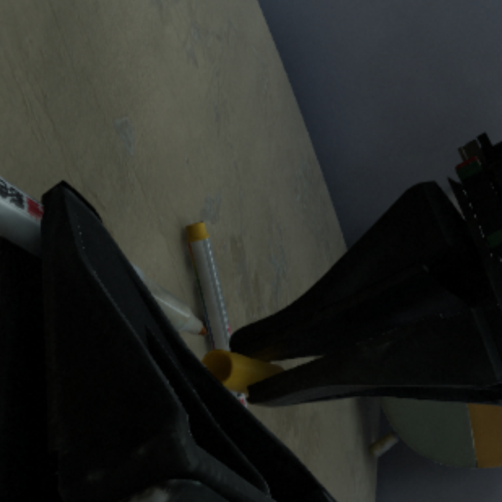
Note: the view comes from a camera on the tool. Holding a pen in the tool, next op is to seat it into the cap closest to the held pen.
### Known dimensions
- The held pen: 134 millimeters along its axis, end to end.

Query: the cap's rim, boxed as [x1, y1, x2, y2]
[202, 351, 230, 383]
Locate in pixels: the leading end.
x=205, y=333
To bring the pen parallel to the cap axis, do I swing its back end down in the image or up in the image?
Down
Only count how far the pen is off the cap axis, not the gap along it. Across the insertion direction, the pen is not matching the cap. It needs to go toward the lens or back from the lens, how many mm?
Back from the lens, 1 mm.
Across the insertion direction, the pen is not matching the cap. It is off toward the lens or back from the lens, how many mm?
Toward the lens, 1 mm.
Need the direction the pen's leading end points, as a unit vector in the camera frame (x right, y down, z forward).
[0.67, 0.40, 0.62]
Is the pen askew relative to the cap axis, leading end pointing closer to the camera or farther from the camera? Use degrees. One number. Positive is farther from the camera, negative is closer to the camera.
-8
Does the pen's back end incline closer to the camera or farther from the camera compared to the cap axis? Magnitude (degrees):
Farther, 8 degrees
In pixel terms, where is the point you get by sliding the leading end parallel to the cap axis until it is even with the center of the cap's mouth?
x=227, y=340
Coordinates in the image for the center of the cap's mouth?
x=216, y=367
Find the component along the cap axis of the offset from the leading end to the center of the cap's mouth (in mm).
13 mm
